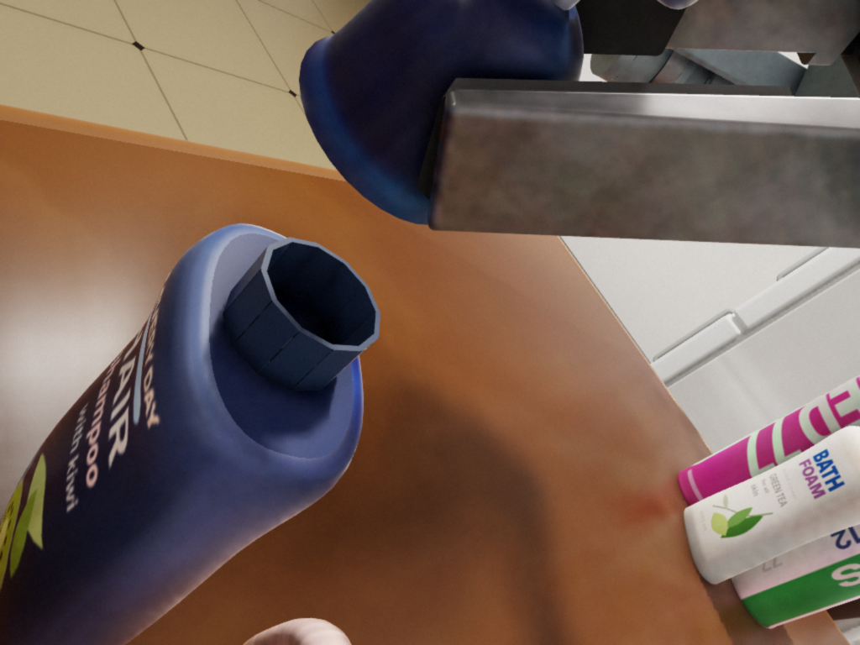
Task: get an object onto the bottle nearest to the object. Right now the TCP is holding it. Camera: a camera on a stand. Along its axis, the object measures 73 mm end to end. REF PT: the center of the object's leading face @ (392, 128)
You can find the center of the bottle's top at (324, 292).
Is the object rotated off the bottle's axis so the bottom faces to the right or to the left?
Left

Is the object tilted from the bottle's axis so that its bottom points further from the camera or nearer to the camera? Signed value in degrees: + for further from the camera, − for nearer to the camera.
14

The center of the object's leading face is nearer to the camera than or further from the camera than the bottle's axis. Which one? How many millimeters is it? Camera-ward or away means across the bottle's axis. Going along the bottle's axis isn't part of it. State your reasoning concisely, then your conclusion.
Bottom at (392, 128), bottle at (324, 292)
Gap along the axis ≈ 38.3 mm
Pushed straight on, it lands at (288, 252)
Its miss has a component of 6.3 px further from the camera
Scale that way ≈ 2.55 px/mm
Offset = 6.3 / 2.55 = 2.5 mm
Final answer: Further, 2.5 mm

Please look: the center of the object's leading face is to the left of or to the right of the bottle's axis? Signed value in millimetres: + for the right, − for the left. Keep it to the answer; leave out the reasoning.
-12.0
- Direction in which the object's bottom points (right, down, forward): [-0.66, 0.36, 0.66]
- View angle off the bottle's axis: 55°
